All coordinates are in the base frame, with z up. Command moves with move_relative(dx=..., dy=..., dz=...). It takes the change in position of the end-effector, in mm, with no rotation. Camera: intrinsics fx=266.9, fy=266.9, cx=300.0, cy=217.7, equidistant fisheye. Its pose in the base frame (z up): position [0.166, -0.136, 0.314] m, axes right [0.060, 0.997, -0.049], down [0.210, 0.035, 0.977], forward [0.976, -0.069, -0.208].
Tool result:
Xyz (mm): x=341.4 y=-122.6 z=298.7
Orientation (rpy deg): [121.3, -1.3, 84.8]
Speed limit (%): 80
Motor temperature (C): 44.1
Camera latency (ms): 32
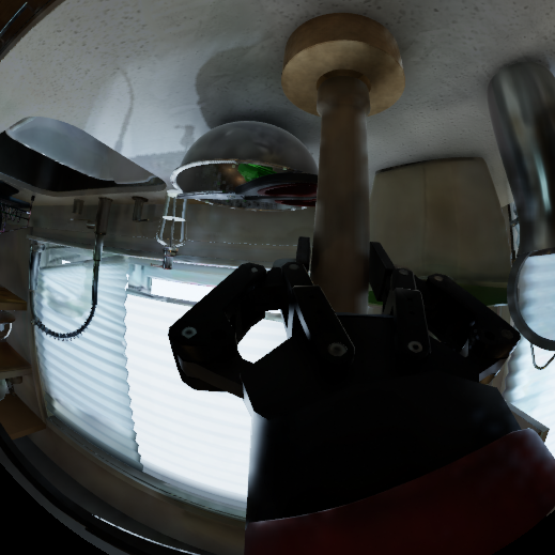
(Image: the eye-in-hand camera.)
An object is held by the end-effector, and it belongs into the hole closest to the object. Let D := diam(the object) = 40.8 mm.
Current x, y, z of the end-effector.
x=341.4 y=-122.6 z=298.7

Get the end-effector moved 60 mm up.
move_relative(dx=0.0, dy=0.0, dz=60.0)

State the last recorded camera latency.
32 ms
